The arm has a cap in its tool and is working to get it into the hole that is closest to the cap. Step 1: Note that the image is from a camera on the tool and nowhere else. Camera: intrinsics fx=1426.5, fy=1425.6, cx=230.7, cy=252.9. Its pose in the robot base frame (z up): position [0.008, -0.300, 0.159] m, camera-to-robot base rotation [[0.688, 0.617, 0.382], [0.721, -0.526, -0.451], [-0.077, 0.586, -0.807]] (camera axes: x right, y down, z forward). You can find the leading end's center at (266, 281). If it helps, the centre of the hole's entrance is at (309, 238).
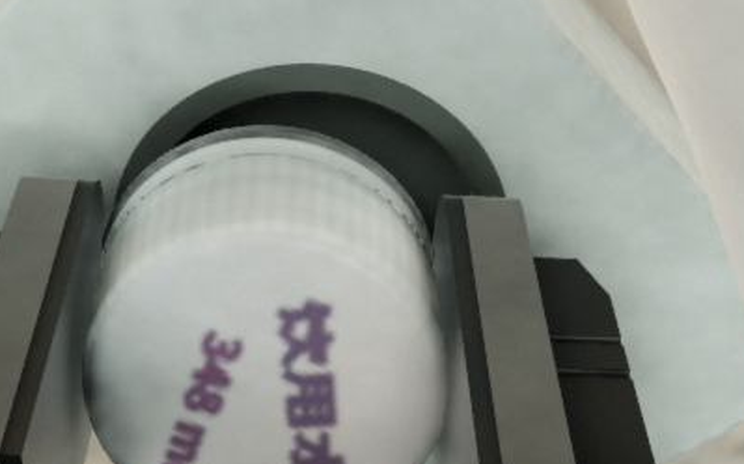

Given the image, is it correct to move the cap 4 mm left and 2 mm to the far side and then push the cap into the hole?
Not yet. That move goes the wrong way. Swing the cap's rear end 9° to the far side, pivoting on its leading end. Shift the cap 4 mm right and 2 mm to the far side. Then guide it straight in.
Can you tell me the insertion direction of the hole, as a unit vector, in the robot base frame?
[0.00, 0.00, -1.00]
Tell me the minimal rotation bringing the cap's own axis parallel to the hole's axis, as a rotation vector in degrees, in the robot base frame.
[7, 6, 0]
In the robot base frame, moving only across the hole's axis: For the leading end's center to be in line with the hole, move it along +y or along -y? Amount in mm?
+y, 2 mm
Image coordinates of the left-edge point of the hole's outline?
(142, 226)
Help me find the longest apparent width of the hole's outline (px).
336 px
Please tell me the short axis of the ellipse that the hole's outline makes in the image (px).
274 px
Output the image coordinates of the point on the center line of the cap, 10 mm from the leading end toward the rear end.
(262, 336)
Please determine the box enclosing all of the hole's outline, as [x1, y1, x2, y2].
[142, 92, 478, 366]
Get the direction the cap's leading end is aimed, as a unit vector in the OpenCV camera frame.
[0.06, -0.45, 0.89]
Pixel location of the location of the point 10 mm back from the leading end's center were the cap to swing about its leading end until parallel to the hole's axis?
(259, 350)
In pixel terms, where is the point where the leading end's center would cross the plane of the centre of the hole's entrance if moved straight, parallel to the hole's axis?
(272, 222)
